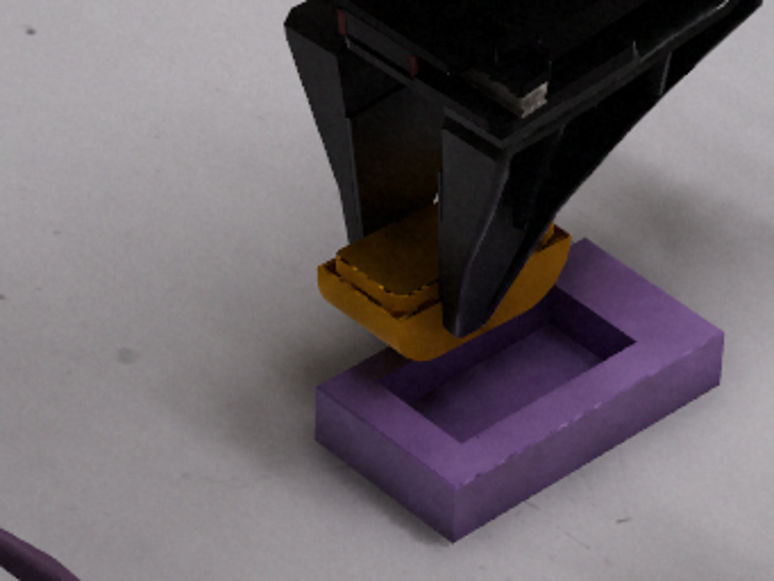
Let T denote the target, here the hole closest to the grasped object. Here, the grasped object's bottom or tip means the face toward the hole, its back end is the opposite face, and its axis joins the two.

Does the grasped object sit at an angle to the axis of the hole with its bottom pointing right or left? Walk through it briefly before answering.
Bottom at [441, 307]
10 mm back along its center line: [443, 277]
If it were straight, that would be at [442, 278]
The difference has a component of 1.1 px right
At about 3.72 px/mm, that's 1.1 / 3.72 = 0.3 mm
Its back end leans asin(0.3 / 10) = 2° that way, so its bottom points left
So: Left

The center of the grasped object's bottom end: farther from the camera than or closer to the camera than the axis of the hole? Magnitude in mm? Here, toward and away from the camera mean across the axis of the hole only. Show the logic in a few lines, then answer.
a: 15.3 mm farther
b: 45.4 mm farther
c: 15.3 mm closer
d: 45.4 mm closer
Bottom at [441, 307], hole at [507, 361]
Gap along the axis ≈ 5.4 mm
Pushed straight in, it lands at [440, 322]
Its miss has a component of 36.0 px farther from the camera
Scale that way ≈ 2.36 px/mm
Offset = 36.0 / 2.36 = 15.3 mm
So: a

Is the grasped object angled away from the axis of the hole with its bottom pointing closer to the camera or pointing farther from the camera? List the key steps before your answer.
If it were straight, the grasped object would be seen about 51° from end-on
It's seen about 53° from end-on
Its back end leans 53 - 51 = 2° farther from the camera, so its bottom points closer to the camera
So: Closer

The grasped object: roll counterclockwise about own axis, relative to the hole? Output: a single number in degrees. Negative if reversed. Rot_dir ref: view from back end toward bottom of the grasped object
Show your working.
Across its bottom, its midline runs from [401, 279] to [481, 335]
Matched to the hole, that would run from [401, 279] to [481, 335]
So it's rolled about 0°
So: 0
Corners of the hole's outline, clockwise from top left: [376, 381], [552, 283], [637, 341], [461, 443]
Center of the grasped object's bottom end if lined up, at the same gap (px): [508, 346]
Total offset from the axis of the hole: 24.1 mm
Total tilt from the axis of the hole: 3°
